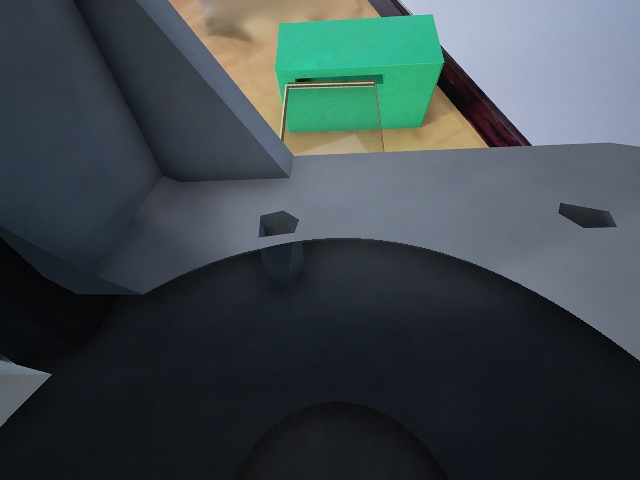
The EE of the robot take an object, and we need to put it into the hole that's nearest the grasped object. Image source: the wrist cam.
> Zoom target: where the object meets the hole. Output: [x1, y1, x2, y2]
[220, 0, 410, 190]
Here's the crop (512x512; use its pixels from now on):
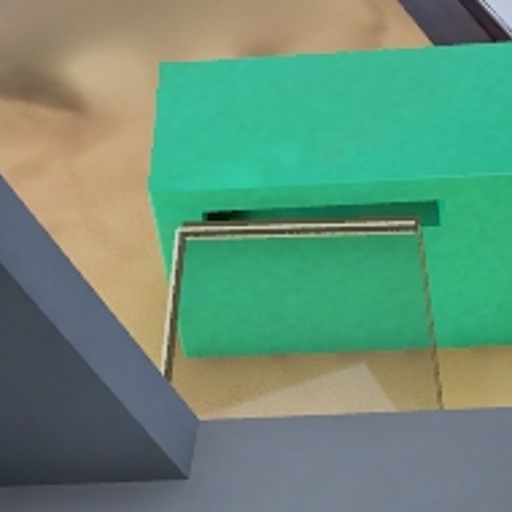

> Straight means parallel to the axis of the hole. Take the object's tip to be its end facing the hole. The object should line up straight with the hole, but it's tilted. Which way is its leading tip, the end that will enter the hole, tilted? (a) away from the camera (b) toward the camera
a

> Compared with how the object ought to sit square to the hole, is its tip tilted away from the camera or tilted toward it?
Away from the camera

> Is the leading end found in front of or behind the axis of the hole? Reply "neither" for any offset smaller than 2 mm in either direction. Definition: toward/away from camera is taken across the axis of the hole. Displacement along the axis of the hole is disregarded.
in front

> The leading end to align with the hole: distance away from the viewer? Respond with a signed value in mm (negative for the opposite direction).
13.1

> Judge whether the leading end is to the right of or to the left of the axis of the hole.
left

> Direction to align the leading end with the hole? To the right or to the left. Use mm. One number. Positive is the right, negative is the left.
5.3

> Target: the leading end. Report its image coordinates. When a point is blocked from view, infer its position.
(298, 221)

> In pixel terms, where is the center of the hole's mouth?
(322, 219)

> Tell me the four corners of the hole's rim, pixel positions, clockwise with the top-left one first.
(201, 212), (445, 199), (440, 226), (205, 237)

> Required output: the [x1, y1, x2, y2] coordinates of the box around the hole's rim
[201, 199, 445, 237]

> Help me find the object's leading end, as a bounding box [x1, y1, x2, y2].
[180, 211, 418, 231]

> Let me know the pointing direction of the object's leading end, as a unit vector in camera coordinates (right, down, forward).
[0.01, -0.90, 0.43]

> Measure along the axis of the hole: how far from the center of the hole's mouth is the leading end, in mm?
16.9 mm

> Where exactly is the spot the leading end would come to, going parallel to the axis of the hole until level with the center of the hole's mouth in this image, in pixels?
(297, 167)

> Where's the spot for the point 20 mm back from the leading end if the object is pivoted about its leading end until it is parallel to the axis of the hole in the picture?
(299, 291)

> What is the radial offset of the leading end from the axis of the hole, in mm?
14.1 mm
